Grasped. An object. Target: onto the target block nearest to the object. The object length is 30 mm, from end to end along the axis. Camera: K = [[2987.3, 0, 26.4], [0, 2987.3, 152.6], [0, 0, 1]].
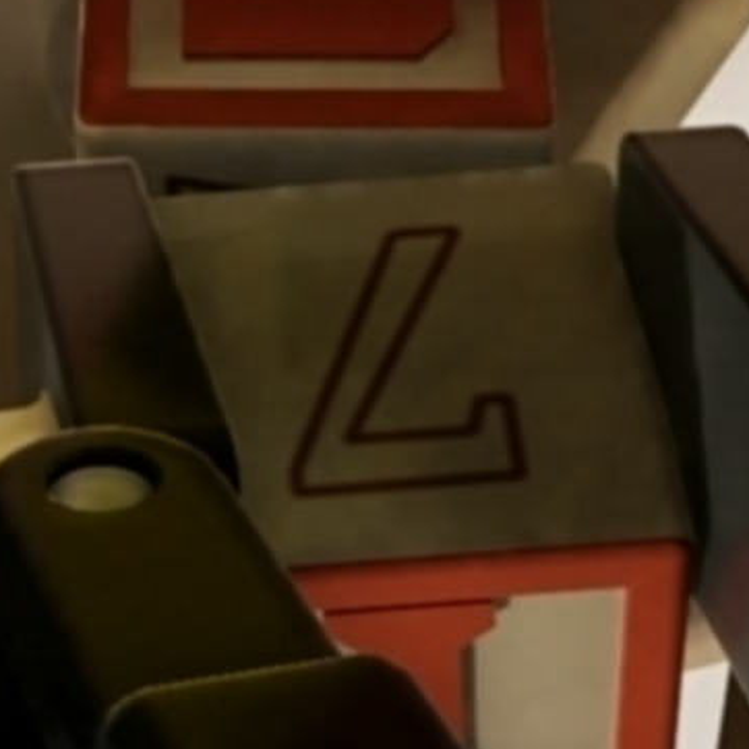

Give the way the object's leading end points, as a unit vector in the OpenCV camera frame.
[-0.02, -0.69, 0.72]
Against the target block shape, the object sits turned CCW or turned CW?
CCW
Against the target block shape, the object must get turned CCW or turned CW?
CW
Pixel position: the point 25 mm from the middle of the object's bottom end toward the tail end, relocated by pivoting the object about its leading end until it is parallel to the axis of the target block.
[381, 658]
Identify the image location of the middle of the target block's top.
[310, 286]
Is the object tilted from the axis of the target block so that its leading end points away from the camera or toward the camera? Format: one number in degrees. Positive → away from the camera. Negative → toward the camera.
1
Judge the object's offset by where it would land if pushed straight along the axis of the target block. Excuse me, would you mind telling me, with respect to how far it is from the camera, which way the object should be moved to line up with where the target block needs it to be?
Nearer the camera
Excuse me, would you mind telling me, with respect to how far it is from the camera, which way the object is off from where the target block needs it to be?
Too far from the camera
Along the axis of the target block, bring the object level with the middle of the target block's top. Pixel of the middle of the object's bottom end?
[368, 301]
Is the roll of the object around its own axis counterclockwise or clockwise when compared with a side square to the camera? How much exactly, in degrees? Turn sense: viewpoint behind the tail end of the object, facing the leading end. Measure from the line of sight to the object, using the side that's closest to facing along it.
clockwise, 4°
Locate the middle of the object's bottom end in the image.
[369, 336]
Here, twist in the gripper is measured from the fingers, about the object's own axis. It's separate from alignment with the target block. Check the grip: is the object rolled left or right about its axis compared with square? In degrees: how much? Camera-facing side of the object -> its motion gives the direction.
left, 6°
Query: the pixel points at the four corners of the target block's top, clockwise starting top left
[71, 121], [561, 123], [525, 436], [87, 431]
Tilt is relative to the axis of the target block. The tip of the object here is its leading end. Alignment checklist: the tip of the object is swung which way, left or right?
left
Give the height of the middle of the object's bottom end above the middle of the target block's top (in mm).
3.0 mm
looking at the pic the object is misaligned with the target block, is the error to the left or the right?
to the right
